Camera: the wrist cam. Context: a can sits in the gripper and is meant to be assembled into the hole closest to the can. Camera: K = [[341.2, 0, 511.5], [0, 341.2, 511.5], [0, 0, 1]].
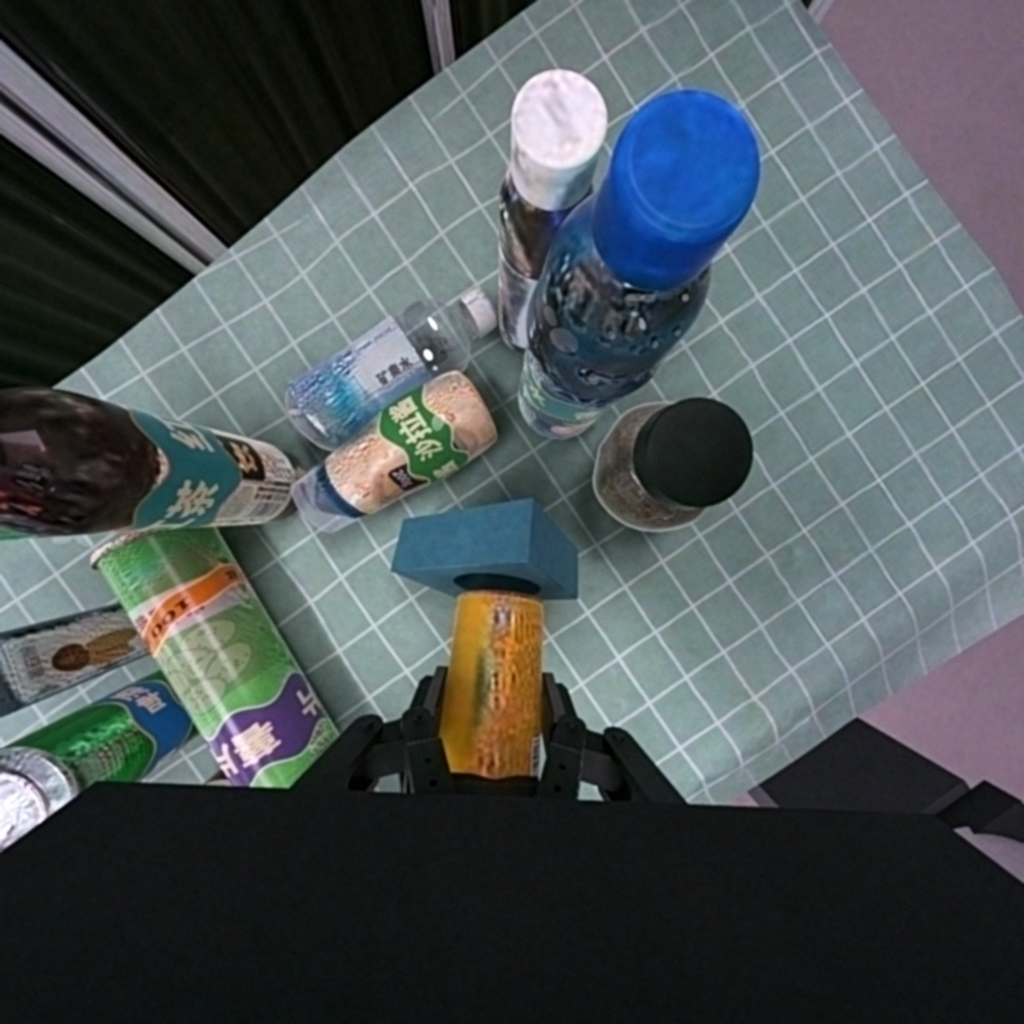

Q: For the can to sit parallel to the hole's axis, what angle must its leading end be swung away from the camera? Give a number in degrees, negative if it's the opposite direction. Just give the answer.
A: 1
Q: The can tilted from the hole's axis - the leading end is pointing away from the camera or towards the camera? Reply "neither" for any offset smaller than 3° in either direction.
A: neither
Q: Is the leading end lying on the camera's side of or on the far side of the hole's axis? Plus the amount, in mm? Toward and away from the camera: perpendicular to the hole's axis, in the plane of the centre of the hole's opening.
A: Hard to tell from this view: somewhere between 8.0 mm to the camera's side and 3.0 mm to the far side. I'd look again from closer, or from another side.
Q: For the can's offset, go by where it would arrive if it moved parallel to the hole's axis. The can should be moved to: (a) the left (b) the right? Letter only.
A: a
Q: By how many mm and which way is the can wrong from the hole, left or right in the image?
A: 3.1 mm right
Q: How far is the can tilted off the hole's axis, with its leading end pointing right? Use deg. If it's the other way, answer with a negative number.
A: -1
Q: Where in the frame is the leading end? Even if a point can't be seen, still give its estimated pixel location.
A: (501, 599)
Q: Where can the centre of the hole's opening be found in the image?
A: (497, 586)
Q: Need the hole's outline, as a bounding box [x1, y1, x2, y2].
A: [453, 572, 541, 596]
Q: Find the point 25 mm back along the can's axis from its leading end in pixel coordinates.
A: (497, 645)
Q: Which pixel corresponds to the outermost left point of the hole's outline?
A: (453, 581)
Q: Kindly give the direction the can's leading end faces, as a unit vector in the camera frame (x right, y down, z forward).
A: [0.07, -0.90, 0.43]
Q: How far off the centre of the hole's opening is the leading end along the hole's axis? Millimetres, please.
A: 7.9 mm
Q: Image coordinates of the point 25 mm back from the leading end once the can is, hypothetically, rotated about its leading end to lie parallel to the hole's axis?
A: (496, 645)
